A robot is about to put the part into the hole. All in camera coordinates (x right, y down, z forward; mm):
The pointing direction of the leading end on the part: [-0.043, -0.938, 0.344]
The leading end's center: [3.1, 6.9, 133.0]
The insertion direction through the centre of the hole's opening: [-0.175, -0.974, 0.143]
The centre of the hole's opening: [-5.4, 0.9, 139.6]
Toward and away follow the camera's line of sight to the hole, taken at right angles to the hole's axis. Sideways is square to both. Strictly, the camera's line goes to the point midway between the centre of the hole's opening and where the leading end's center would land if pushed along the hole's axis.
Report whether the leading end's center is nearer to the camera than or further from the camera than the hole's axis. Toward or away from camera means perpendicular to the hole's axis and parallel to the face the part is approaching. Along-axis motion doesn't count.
Nearer
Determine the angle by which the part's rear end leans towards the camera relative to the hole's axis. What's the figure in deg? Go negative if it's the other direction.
12
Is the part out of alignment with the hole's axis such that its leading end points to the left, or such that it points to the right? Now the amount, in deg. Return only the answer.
Right, 7°
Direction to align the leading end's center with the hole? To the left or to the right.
Left
